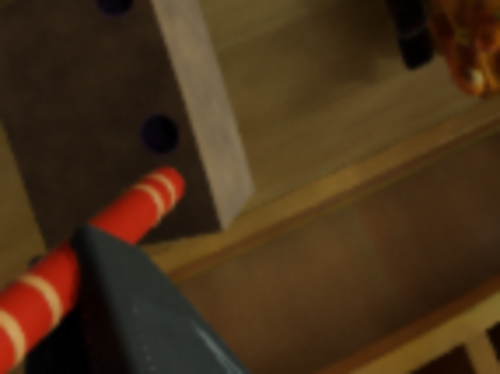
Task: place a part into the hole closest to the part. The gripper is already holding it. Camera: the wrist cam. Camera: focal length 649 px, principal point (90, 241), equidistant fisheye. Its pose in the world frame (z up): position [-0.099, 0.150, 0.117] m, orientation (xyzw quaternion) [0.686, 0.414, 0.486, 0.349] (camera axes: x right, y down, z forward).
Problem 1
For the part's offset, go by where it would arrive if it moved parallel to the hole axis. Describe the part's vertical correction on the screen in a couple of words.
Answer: Move it up

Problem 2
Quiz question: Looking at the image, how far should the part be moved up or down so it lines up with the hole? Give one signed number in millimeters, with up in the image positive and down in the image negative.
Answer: +4.2 mm

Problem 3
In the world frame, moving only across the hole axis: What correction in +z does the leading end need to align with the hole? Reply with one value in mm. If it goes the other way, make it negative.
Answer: -8.2

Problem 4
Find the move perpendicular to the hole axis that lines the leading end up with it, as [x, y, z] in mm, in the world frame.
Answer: [-0.9, -5.1, -8.2]

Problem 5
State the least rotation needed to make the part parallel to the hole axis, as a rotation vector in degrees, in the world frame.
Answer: [1, -1, 0]

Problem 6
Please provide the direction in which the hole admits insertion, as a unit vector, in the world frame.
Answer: [0.80, 0.47, -0.38]

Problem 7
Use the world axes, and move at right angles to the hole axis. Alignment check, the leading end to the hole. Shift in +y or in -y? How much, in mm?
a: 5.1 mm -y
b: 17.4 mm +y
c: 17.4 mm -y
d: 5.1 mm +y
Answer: a

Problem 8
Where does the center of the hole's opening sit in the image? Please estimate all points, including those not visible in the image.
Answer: (159, 134)

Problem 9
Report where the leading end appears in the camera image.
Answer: (167, 183)

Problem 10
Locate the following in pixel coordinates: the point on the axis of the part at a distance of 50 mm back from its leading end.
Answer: (37, 299)

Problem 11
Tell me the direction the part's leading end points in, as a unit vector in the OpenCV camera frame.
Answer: [0.41, -0.35, 0.84]

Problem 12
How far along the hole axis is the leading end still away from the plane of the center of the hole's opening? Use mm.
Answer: 19.9 mm

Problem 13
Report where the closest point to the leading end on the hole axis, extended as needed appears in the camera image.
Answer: (124, 155)

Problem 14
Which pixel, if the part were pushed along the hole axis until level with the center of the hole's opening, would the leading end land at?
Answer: (197, 158)

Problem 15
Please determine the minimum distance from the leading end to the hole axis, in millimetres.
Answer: 9.7 mm
